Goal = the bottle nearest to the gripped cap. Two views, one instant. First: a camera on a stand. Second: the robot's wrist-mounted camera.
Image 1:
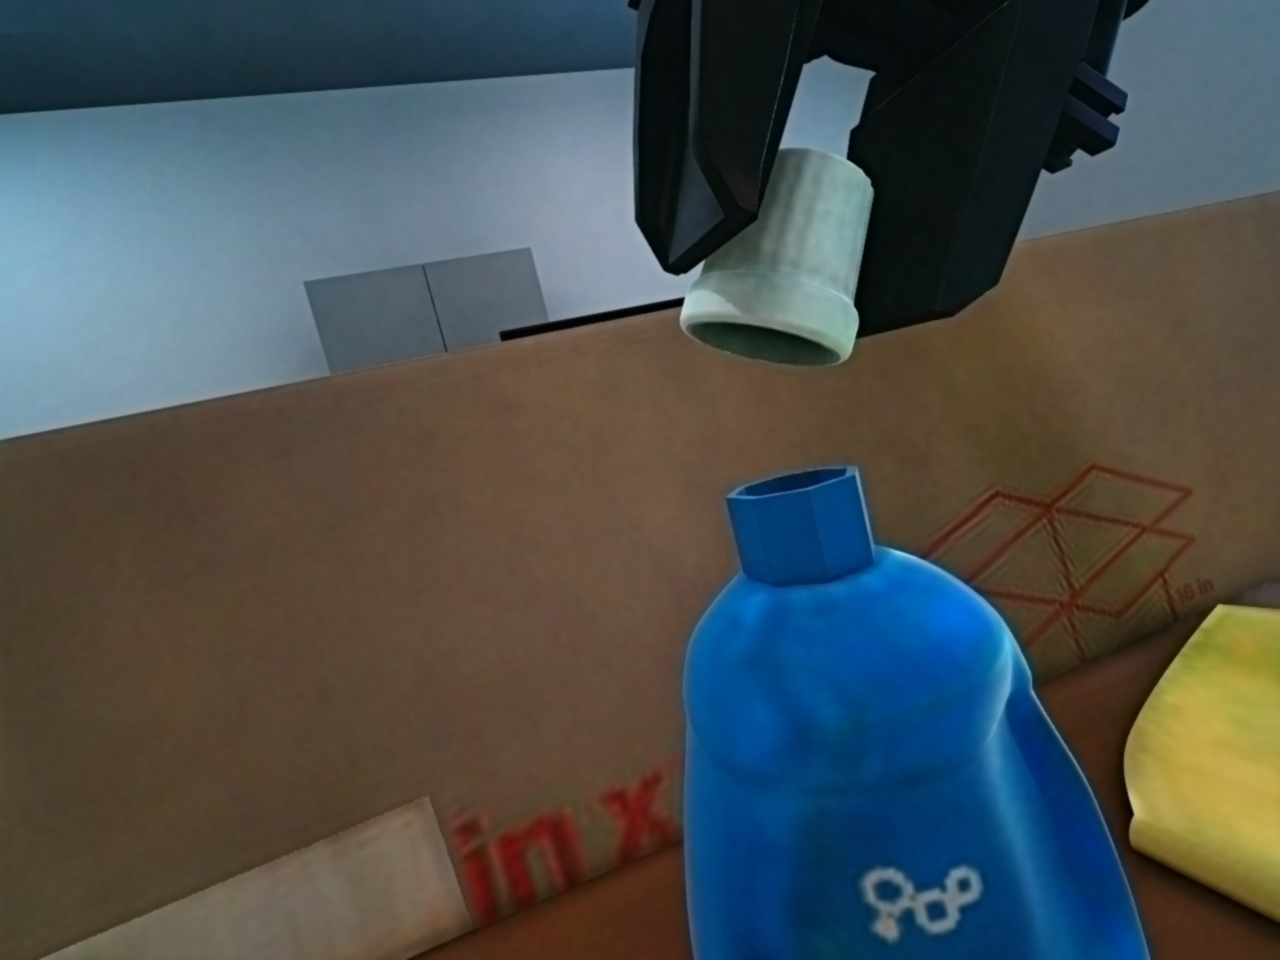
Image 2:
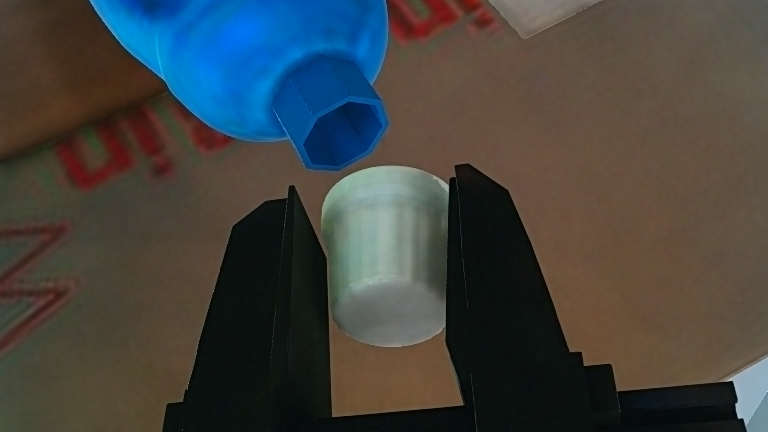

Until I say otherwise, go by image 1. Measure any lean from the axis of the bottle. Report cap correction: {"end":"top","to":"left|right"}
{"end":"top","to":"left"}
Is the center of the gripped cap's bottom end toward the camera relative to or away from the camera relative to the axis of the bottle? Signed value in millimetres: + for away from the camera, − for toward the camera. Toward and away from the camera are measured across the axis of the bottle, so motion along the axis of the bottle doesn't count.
+0.1
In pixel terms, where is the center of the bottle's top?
x=790, y=481
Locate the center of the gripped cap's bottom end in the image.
x=760, y=345
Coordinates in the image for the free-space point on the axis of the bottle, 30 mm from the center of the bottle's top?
x=747, y=290
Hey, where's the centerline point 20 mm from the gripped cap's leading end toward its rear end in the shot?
x=794, y=212
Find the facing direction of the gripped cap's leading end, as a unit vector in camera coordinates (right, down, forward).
[-0.23, 0.97, 0.10]
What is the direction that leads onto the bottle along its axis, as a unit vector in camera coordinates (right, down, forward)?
[0.24, 0.97, 0.08]
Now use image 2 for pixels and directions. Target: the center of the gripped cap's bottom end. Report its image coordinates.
x=391, y=211
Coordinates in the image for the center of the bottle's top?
x=343, y=134
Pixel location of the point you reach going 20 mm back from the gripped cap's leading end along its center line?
x=391, y=298
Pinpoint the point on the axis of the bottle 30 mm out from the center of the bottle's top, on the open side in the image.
x=413, y=243
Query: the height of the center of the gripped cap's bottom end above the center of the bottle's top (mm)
21.5 mm
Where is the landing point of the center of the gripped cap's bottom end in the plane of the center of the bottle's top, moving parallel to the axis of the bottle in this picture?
x=343, y=135
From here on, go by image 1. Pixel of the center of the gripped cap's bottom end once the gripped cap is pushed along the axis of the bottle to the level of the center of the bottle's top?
x=791, y=481
